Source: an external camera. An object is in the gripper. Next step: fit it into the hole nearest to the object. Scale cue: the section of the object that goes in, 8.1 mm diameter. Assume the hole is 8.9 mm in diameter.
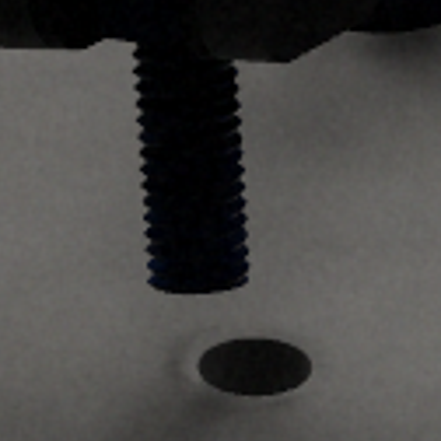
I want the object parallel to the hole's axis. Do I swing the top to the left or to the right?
right
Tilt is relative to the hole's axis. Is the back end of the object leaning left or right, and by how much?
Left, 4°
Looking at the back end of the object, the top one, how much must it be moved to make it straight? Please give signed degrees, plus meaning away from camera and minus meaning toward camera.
-15°
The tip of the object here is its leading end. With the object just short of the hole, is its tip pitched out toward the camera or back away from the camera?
Out toward the camera
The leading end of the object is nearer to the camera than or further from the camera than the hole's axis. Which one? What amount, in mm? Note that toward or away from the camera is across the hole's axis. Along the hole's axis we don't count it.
0.6 mm further
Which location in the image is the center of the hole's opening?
(254, 365)
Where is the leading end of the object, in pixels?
(199, 283)
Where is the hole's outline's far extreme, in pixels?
(254, 337)
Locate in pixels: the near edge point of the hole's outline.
(254, 394)
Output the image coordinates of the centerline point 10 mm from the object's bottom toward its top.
(191, 157)
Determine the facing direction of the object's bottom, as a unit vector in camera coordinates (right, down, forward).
[0.08, 0.92, 0.38]
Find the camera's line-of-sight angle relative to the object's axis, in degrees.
76
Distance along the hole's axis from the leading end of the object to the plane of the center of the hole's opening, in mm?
7.1 mm
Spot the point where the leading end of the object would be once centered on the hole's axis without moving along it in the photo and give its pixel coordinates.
(256, 287)
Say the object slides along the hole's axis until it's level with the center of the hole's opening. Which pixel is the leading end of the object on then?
(198, 361)
